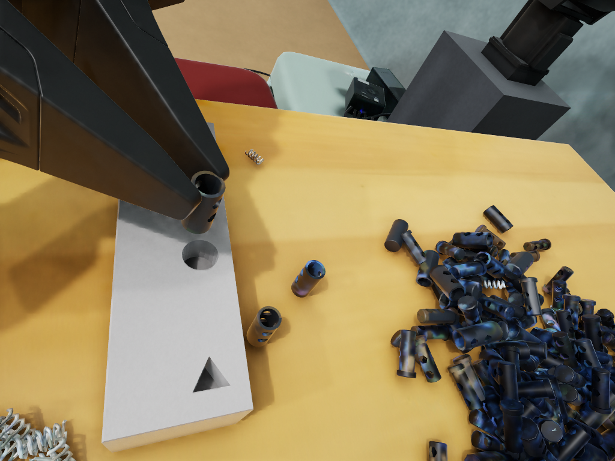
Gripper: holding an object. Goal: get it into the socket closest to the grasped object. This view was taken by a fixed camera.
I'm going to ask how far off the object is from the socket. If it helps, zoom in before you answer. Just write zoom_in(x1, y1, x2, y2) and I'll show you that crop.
zoom_in(120, 160, 260, 300)
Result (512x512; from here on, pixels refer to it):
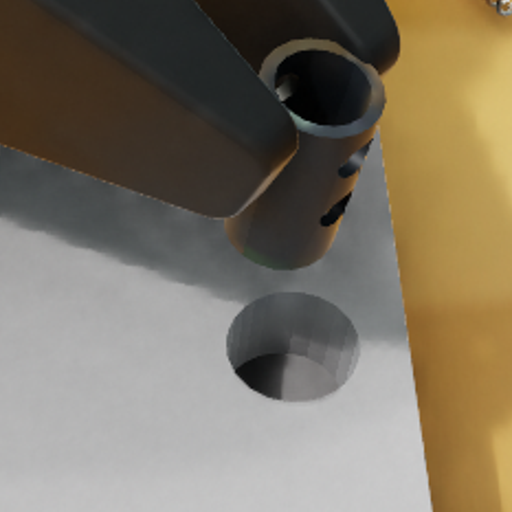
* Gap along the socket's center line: 15.0 mm
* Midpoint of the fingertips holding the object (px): (321,133)

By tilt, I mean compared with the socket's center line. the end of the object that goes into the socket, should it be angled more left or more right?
right

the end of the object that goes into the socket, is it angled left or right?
left
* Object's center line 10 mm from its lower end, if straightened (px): (292,146)
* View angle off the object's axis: 33.6°
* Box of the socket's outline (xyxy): [226, 292, 359, 402]
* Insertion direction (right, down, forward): [-0.34, 0.57, 0.75]
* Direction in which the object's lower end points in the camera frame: [-0.41, 0.51, 0.75]

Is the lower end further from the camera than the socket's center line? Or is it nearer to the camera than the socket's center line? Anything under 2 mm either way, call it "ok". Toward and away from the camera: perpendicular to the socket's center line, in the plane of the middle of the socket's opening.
ok

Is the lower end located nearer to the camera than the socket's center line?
No
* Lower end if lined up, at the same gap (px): (314,247)
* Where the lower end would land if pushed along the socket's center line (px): (263,326)
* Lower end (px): (279,226)

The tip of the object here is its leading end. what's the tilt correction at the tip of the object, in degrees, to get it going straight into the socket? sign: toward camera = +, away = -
+3.1°

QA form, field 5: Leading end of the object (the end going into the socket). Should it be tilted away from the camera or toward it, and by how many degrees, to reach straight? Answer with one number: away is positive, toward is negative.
-3.1°
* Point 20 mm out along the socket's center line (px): (321,209)
